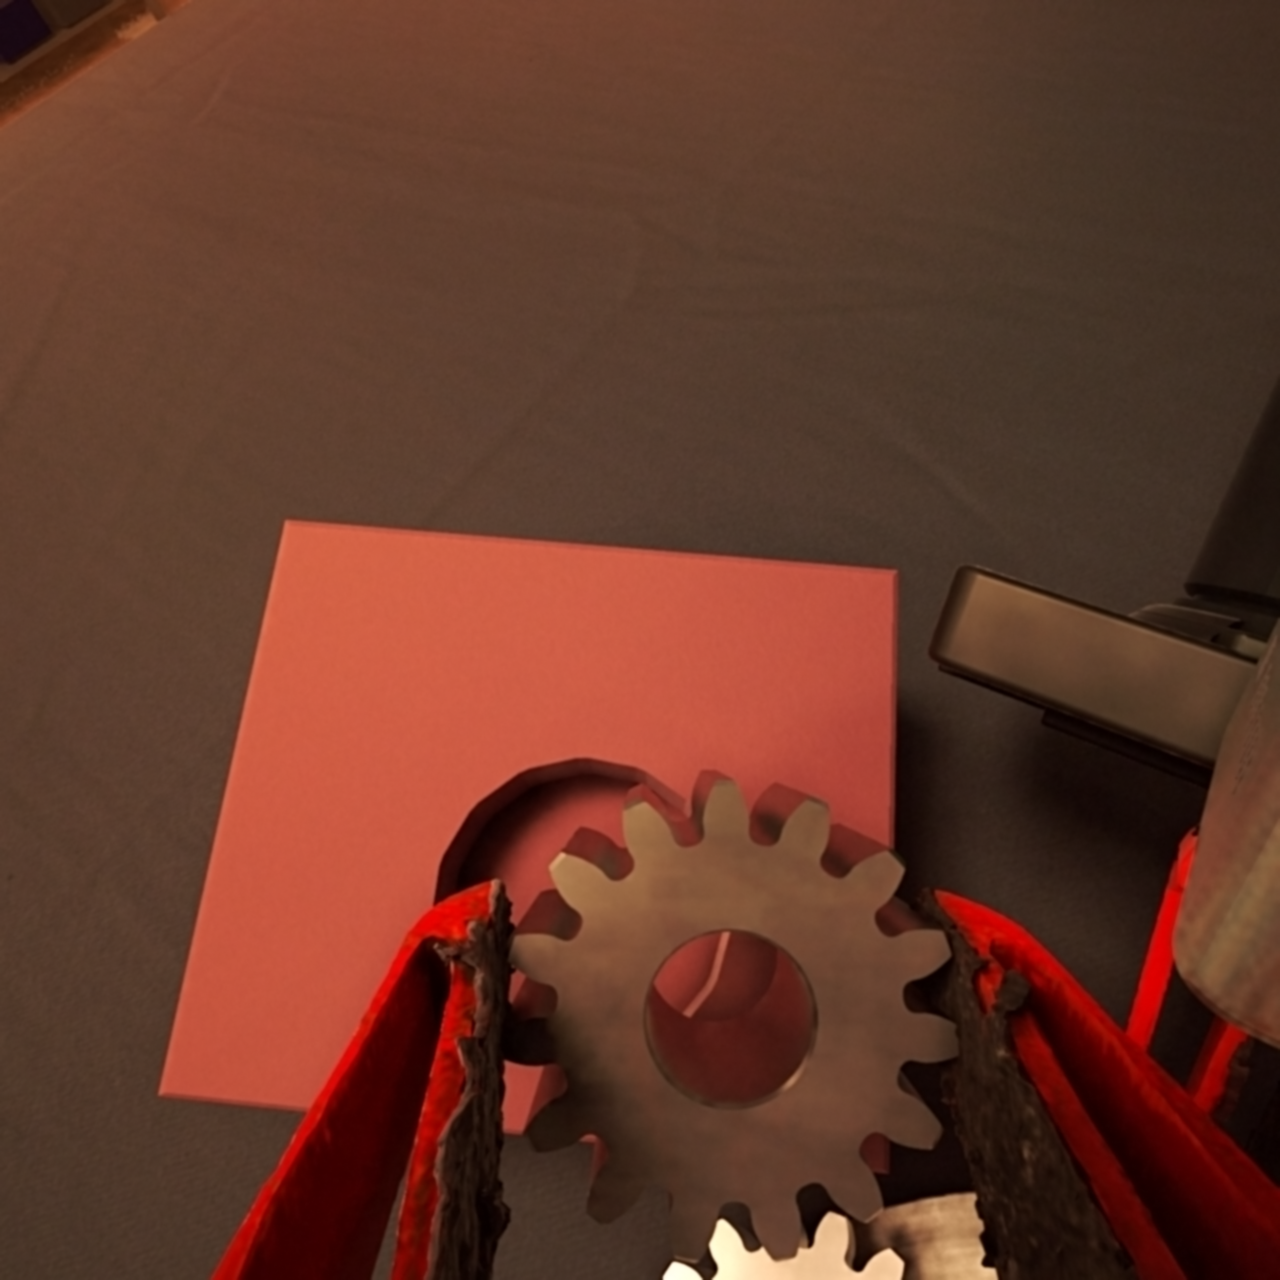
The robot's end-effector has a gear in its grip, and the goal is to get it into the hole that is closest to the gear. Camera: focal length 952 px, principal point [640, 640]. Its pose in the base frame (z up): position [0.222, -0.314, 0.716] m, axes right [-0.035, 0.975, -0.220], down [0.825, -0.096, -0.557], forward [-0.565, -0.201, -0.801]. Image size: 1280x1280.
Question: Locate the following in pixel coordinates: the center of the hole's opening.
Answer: [581, 906]
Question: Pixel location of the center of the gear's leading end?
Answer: [711, 953]
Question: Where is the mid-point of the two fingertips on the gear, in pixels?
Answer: [717, 944]
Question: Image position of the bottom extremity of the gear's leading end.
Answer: [713, 1144]
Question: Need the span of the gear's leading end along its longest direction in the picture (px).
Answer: 372 px
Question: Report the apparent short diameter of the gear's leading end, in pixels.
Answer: 361 px
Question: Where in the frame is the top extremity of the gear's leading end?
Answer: [710, 769]
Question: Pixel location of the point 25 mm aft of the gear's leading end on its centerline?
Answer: [730, 1017]
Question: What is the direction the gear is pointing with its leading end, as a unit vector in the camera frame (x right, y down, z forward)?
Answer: [0.01, 0.10, 1.00]
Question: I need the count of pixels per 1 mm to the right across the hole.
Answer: 6.8
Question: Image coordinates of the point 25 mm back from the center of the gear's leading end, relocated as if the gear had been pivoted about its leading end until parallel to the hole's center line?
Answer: [728, 958]
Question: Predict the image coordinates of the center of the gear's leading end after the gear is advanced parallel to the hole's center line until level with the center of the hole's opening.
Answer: [700, 949]
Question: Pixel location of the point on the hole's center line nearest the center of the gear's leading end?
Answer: [564, 900]
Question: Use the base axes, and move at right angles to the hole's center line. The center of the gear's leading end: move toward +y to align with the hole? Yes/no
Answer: No
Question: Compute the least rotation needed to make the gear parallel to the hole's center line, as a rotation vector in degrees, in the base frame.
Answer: [0, -11, 2]
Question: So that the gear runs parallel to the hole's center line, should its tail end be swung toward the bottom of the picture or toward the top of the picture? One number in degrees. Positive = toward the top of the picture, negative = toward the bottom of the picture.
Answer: 12
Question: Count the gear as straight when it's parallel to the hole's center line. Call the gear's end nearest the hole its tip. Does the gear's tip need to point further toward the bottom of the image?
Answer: Yes
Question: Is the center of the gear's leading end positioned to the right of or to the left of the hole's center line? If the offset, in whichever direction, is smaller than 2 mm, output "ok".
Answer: Right
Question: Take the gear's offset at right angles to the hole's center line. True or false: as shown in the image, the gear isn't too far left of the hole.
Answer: True
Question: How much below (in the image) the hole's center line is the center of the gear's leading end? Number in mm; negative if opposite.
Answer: 6
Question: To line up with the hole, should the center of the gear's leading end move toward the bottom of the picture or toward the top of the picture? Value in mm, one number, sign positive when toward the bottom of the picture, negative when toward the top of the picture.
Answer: -6
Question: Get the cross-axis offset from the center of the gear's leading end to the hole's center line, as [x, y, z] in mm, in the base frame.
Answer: [-5.2, -16.7, 5.4]
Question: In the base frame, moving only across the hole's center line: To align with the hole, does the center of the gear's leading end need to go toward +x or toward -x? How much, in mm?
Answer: -x, 5 mm
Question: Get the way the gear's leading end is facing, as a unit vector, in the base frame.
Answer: [-0.48, -0.20, -0.85]
